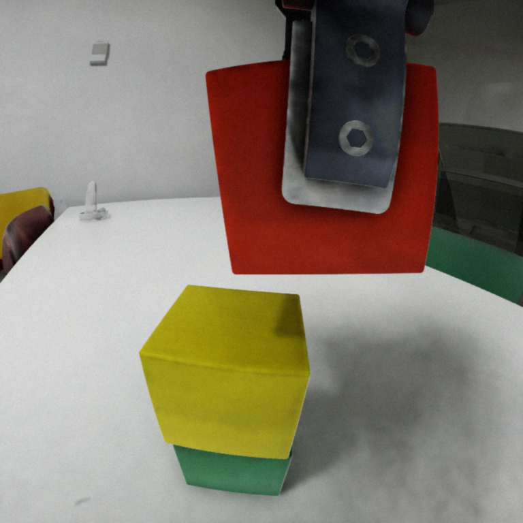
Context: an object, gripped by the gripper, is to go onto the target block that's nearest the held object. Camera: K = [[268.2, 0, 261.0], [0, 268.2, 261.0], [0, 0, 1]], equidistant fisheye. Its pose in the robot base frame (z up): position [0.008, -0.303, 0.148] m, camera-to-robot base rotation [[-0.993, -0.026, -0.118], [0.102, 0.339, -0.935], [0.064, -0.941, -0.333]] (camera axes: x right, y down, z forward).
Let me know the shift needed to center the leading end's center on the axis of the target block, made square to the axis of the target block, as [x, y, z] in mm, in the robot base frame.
[28.6, 0.5, 0.0]
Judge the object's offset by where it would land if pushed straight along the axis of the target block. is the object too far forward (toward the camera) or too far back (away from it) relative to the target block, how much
too far back, 6 mm
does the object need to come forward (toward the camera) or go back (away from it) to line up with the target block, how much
forward, 6 mm
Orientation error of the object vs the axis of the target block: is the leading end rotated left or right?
right
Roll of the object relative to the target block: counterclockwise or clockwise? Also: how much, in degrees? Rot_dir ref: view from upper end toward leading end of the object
clockwise, 6°
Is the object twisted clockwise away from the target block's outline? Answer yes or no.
Yes
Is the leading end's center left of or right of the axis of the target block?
right
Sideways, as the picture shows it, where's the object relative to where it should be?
Too far right
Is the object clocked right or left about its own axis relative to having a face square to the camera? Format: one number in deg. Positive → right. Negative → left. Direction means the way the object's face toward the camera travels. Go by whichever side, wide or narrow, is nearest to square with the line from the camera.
3
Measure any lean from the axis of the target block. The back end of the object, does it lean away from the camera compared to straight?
No
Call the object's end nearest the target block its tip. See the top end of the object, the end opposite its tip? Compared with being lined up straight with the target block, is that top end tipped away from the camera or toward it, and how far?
Toward the camera, 8 degrees.
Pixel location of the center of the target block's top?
(233, 318)
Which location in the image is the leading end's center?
(325, 237)
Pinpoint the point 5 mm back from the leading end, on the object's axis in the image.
(325, 222)
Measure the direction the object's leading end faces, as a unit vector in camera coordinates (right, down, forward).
[0.09, 0.89, 0.45]
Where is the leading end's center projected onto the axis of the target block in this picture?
(235, 233)
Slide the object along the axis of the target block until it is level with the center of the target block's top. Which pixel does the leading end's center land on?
(312, 317)
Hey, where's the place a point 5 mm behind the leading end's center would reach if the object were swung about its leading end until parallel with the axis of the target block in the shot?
(327, 222)
